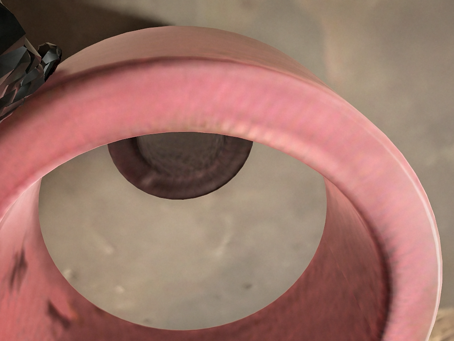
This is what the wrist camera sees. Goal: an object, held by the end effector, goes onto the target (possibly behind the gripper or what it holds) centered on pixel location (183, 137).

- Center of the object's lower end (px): (186, 217)
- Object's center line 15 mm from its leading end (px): (186, 264)
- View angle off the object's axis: 29.5°
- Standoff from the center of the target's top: 0.49 cm
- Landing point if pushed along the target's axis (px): (183, 203)
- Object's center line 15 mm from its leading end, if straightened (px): (196, 268)
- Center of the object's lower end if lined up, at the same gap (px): (186, 148)

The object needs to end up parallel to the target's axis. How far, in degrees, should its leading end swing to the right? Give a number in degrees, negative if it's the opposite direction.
-5.3

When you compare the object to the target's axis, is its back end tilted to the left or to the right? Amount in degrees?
Left, 5.3°

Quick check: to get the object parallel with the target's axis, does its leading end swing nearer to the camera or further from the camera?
Nearer

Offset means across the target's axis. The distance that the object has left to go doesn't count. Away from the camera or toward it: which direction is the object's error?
Away from the camera.

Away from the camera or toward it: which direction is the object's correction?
Toward the camera.
